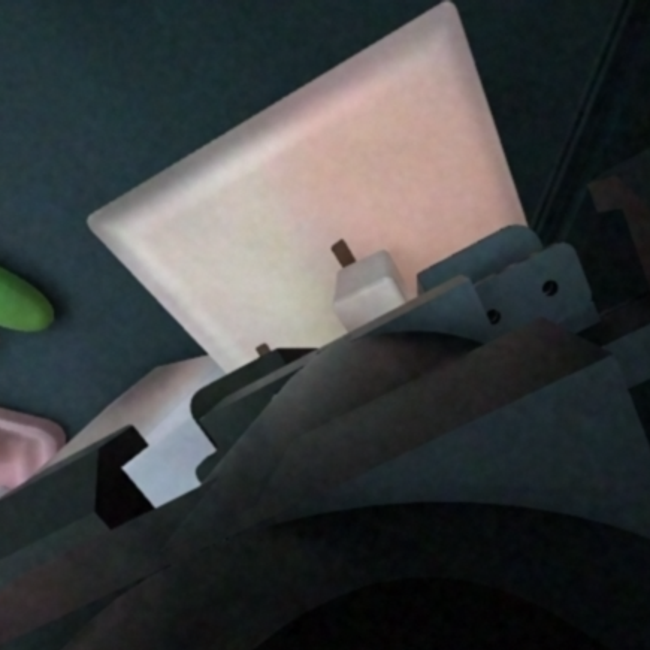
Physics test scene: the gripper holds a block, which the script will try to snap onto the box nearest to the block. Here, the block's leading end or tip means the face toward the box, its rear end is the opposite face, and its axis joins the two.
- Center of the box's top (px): [367, 298]
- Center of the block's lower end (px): [399, 327]
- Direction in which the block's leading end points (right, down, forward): [-0.15, -0.51, 0.85]
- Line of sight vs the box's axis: 20°
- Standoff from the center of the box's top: 5.6 mm
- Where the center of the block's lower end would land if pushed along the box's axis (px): [398, 322]
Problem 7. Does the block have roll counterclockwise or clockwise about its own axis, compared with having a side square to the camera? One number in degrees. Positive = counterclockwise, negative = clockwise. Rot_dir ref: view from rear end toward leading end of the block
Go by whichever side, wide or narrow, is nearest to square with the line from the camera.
13
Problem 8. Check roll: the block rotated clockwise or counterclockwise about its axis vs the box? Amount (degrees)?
0°
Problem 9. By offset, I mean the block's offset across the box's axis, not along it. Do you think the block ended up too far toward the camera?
No
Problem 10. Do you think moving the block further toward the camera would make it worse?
No
